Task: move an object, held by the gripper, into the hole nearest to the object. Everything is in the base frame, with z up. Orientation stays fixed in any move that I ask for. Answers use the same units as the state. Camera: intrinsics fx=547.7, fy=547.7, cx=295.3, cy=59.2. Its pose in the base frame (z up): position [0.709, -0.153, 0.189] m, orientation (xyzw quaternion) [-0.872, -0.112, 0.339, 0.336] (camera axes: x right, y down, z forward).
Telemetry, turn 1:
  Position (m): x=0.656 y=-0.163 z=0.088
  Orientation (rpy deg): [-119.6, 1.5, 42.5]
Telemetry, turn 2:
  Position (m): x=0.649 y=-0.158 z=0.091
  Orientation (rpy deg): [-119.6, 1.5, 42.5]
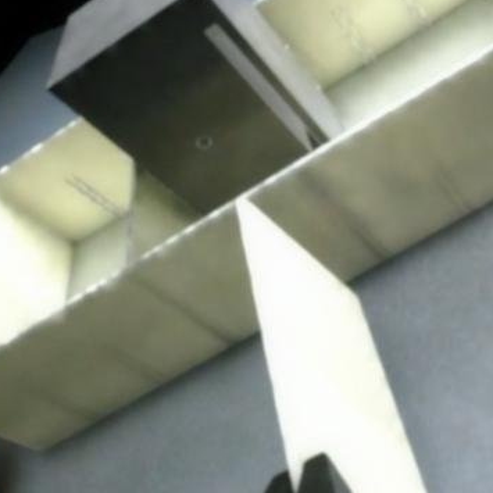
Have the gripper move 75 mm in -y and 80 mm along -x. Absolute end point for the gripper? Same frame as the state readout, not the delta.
x=0.569 y=-0.233 z=0.091
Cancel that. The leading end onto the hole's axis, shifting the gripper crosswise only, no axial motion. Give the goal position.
x=0.651 y=-0.156 z=0.091
